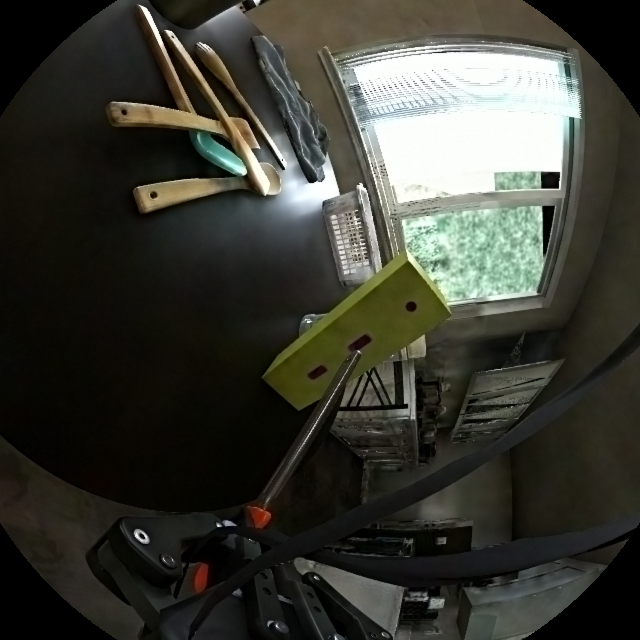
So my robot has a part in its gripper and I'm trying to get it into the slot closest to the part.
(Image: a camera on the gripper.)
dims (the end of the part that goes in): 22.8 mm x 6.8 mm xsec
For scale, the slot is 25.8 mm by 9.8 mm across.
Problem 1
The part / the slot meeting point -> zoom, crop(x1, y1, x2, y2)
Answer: crop(290, 320, 400, 430)
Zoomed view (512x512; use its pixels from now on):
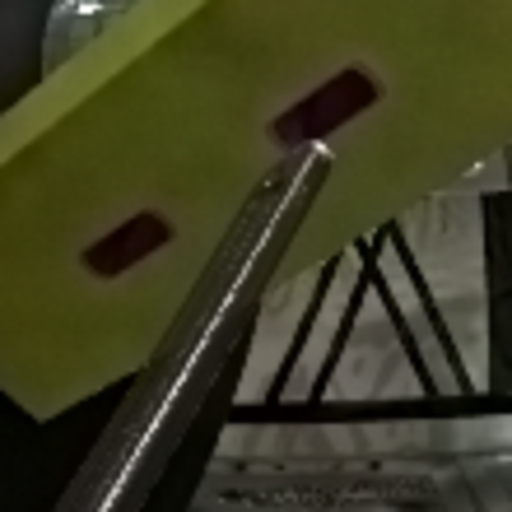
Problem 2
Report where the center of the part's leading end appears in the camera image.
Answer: (303, 157)
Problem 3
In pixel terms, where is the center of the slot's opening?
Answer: (324, 110)
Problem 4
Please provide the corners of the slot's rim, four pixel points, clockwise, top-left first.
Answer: (267, 125), (353, 63), (383, 95), (296, 154)
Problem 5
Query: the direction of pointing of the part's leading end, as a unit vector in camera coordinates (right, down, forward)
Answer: [0.43, -0.48, 0.76]
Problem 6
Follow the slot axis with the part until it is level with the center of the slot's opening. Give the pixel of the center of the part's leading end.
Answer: (309, 133)
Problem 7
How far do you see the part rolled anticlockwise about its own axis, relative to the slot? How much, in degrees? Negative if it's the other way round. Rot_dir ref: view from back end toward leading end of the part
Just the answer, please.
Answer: 3
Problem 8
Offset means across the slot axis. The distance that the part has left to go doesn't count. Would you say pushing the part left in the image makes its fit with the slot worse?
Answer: Yes
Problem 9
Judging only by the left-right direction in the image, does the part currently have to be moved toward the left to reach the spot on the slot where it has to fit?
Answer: No
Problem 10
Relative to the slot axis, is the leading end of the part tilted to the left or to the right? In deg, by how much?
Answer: Right, 9 degrees
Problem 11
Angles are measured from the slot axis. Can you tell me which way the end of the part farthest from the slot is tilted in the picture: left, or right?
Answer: Left
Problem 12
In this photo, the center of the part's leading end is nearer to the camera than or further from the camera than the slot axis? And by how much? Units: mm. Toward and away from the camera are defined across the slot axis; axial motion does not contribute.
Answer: Further, 7.0 mm
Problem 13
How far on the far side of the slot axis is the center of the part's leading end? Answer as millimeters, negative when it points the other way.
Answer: 7.0
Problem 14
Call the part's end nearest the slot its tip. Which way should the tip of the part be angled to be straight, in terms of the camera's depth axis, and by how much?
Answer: Away from the camera, 6°
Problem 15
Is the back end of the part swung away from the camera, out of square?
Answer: Yes
